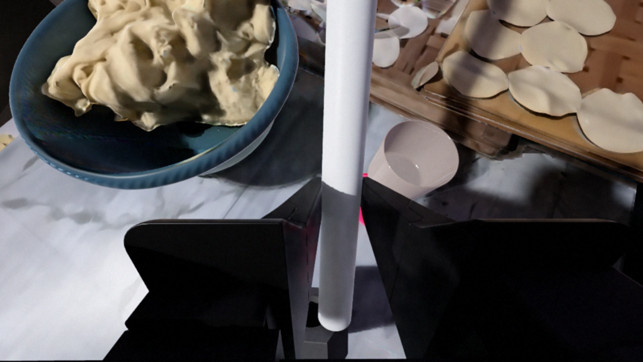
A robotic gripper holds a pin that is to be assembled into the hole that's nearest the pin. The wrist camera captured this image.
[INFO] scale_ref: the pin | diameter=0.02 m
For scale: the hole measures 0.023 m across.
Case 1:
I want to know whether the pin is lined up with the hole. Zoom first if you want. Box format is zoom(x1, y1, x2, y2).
zoom(220, 172, 410, 362)
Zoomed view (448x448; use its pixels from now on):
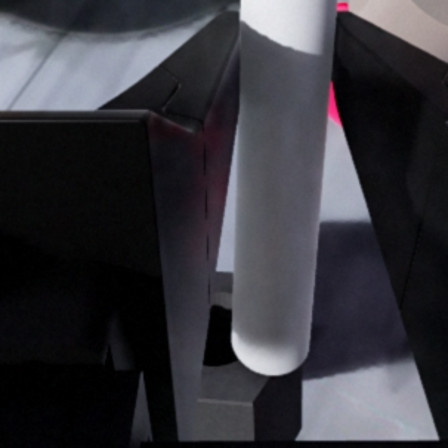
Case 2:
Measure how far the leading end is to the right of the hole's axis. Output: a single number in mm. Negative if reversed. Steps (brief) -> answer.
Leading end at x=270, y=339, hole at x=216, y=326
Gap along the axis ≈ 1.6 mm
Pushed straight in, it lands at x=270, y=344
Its miss has a component of 52.7 px to the right
Scale that way ≈ 3.78 px/mm
Offset = 52.7 / 3.78 = 13.9 mm
Answer: 13.9
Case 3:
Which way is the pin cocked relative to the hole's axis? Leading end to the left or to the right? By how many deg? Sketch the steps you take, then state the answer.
Leading end at x=270, y=339
50 mm back along its center line: x=279, y=167
If it were straight, that would be at x=267, y=167
The difference has a component of 12.5 px to the right
At about 4.32 px/mm, that's 12.5 / 4.32 = 2.9 mm
Its back end leans asin(2.9 / 50) = 3° that way, so its leading end points to the left
Answer: Left, 3°
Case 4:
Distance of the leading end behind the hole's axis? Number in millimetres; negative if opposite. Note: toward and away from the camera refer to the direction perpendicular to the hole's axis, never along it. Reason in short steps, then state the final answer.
Leading end at x=270, y=339, hole at x=216, y=326
Gap along the axis ≈ 1.6 mm
Pushed straight in, it lands at x=270, y=344
Its miss has a component of 20.2 px toward the viewer
Scale that way ≈ 3.33 px/mm
Offset = 20.2 / 3.33 = 6.1 mm
Answer: -6.1
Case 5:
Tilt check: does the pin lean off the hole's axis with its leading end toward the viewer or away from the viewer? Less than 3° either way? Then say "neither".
neither
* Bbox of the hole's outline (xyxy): [174, 292, 259, 366]
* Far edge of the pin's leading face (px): x=267, y=306
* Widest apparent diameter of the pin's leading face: 79 px
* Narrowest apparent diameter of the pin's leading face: 68 px
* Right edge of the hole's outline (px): x=259, y=324
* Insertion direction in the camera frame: [0.03, 0.96, 0.26]
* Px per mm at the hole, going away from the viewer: 3.2
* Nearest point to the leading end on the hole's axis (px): x=216, y=321
